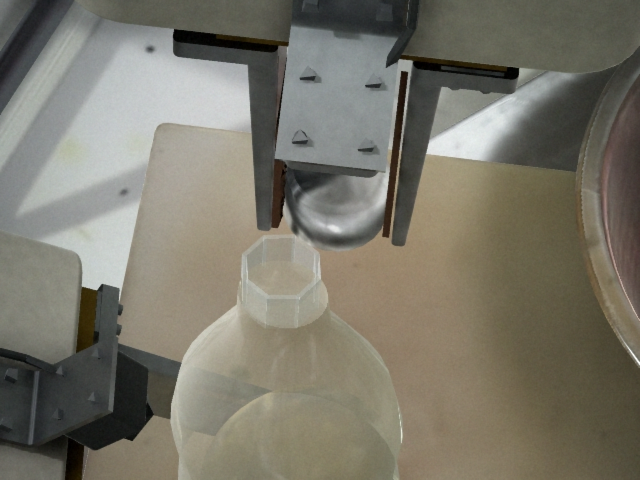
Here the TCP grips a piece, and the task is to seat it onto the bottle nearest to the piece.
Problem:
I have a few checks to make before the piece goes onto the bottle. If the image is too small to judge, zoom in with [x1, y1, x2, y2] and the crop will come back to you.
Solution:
[230, 80, 500, 350]
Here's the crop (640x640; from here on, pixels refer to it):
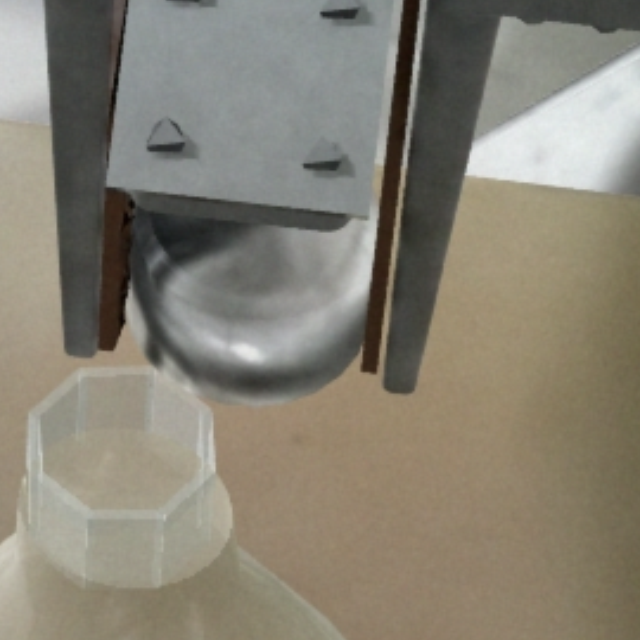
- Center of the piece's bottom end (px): x=248, y=305
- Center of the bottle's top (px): x=121, y=441
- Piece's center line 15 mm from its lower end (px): x=255, y=232
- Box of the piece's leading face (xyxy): [125, 207, 370, 407]
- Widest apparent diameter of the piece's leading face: 245 px
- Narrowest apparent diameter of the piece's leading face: 198 px
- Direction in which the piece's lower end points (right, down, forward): [-0.05, 0.57, 0.82]
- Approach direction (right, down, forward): [-0.04, 0.57, 0.82]

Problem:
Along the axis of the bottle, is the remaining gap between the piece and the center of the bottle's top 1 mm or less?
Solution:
No
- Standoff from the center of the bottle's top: 22.0 mm
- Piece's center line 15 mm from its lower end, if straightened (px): x=253, y=233
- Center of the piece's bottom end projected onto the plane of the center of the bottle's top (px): x=240, y=407

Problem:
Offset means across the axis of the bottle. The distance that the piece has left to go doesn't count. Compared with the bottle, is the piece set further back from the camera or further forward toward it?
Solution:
Further back

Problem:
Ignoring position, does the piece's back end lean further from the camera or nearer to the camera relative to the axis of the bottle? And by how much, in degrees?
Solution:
0°

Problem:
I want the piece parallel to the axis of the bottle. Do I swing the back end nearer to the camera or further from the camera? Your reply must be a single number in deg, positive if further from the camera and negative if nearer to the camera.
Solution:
0

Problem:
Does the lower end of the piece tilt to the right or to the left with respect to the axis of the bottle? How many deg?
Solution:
Left, 1°
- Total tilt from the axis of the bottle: 1°
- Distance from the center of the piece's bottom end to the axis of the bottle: 15.9 mm
